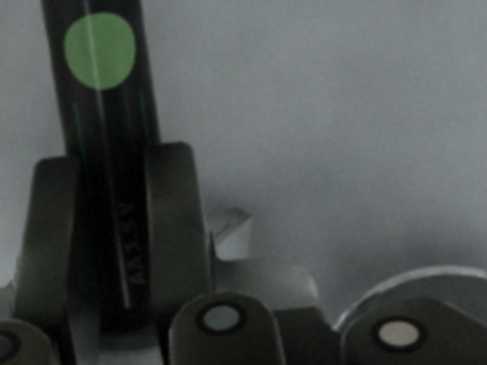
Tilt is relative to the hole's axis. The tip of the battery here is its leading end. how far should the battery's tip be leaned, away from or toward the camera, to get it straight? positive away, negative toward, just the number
-4.1°
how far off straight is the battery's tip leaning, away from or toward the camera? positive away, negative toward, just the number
+4.1°
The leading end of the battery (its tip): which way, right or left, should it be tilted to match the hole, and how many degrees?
Left, 12.6°
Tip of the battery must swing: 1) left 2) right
1
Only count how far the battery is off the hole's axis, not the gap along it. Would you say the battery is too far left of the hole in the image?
No
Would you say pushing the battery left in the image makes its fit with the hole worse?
No
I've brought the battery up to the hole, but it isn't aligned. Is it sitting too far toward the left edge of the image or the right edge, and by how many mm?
The right edge, 3.6 mm
